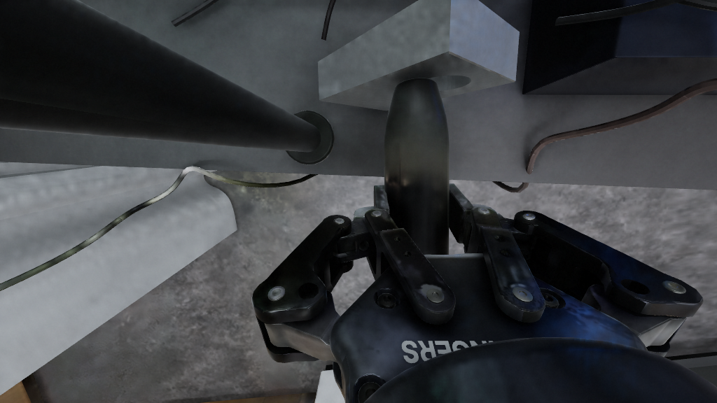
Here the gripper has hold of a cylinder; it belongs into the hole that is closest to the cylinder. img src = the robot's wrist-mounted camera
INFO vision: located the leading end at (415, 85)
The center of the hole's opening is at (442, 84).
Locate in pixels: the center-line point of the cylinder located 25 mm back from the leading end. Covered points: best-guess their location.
(415, 127)
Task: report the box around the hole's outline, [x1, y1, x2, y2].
[415, 75, 471, 91]
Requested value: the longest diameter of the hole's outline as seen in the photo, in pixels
56
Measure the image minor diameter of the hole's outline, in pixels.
15
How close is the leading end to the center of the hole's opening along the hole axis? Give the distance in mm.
3.2 mm
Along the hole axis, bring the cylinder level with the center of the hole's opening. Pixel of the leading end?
(415, 79)
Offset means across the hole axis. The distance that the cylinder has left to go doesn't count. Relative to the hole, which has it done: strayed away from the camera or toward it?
toward
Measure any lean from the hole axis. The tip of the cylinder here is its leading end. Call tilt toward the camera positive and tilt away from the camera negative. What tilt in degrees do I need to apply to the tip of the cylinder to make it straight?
+5°
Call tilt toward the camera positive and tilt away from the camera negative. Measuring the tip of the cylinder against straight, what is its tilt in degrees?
-5°
